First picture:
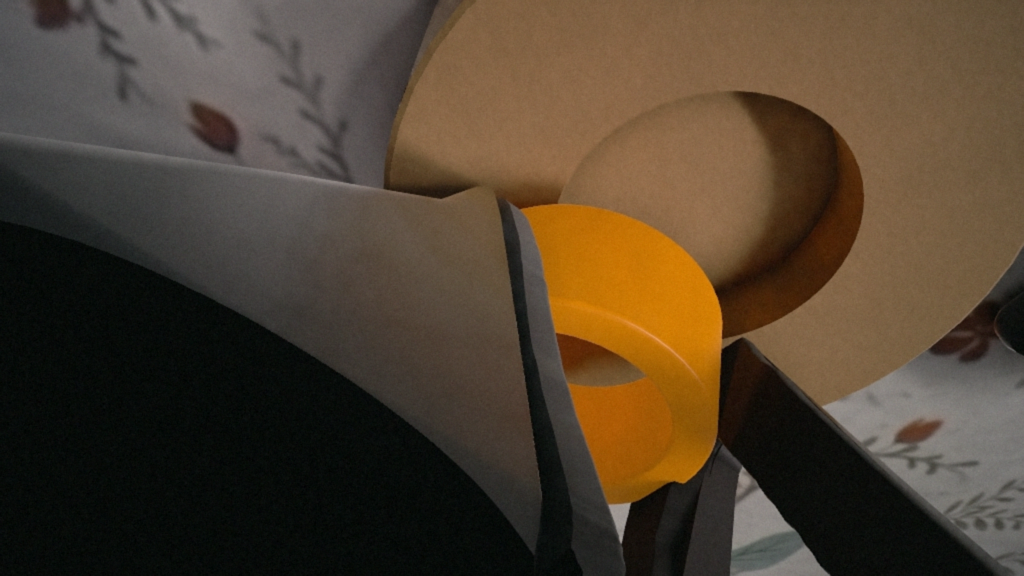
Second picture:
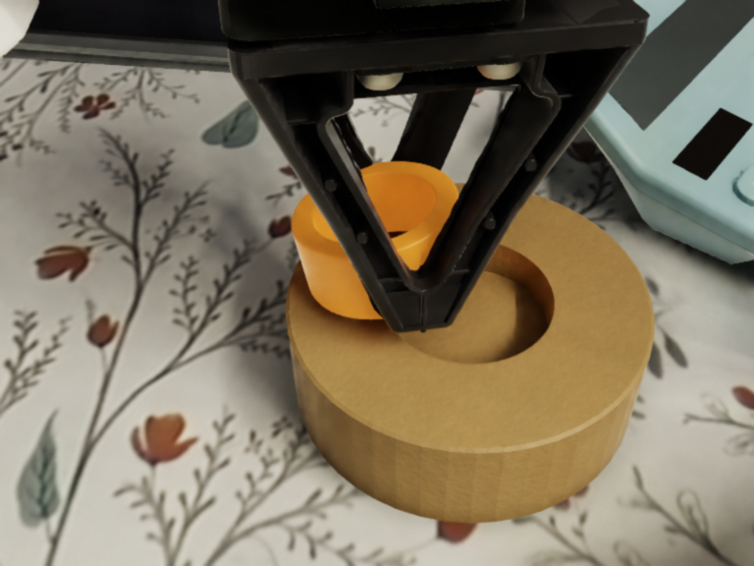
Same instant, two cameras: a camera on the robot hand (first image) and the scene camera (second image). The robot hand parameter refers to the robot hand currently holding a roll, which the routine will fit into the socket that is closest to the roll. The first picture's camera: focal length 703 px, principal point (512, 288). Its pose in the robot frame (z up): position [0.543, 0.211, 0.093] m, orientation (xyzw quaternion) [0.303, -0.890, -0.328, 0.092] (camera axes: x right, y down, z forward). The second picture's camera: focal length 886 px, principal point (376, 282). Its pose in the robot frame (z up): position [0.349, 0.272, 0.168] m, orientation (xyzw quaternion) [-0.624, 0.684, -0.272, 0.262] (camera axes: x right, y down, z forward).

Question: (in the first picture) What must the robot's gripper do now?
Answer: Swing the roll's back end 12.4° right, pivoting on its leading end. Shift the roll 18.5 mm right and 6.5 mm closer to the camera. Then slide it straight in.
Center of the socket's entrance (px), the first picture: (703, 233)
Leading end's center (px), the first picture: (578, 317)
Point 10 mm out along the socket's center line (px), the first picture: (717, 280)
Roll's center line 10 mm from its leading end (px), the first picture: (565, 369)
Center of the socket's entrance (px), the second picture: (467, 297)
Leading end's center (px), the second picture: (387, 267)
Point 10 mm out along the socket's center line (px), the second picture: (470, 267)
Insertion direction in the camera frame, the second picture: [0.02, 0.70, 0.71]
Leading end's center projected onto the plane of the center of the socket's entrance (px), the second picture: (388, 282)
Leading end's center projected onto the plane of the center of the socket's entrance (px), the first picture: (577, 292)

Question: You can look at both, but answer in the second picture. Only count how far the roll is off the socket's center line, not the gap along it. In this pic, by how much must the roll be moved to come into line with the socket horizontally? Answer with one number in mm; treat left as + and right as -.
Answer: -19.2 mm

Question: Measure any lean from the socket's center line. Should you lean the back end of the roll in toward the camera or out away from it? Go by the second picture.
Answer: toward
